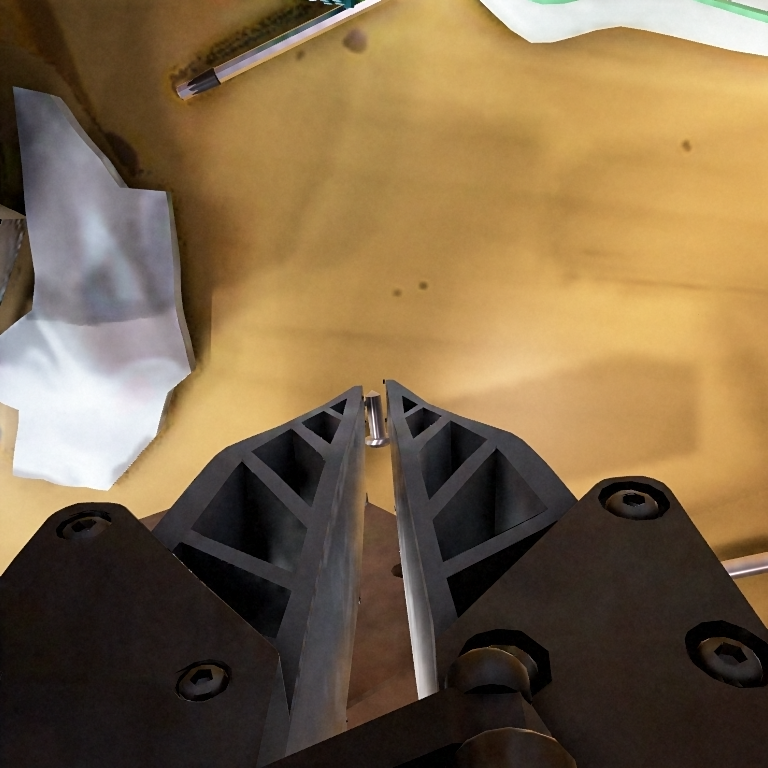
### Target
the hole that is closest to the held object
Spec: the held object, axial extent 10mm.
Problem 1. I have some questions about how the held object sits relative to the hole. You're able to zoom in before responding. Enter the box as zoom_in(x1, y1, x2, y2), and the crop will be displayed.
zoom_in(240, 280, 610, 650)
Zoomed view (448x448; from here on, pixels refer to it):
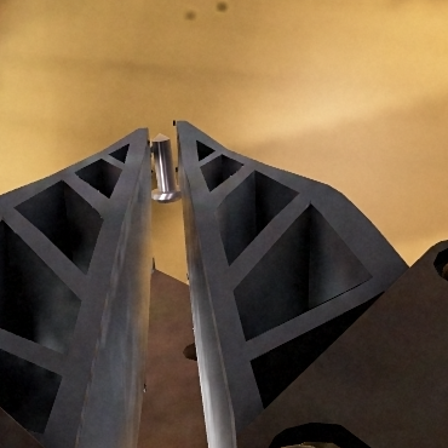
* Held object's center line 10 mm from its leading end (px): [160, 135]
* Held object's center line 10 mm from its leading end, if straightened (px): [160, 137]
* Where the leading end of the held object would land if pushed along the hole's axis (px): [192, 365]
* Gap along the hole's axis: 28 mm
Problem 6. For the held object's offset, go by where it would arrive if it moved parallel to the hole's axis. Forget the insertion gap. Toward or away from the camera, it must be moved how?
Away from the camera
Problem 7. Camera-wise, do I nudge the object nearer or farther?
farther
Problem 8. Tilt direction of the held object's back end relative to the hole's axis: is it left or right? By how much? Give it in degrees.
0°
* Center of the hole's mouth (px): [201, 350]
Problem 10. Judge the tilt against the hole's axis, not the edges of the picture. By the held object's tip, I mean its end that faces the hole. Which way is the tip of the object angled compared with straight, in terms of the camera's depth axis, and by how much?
Toward the camera, 6°
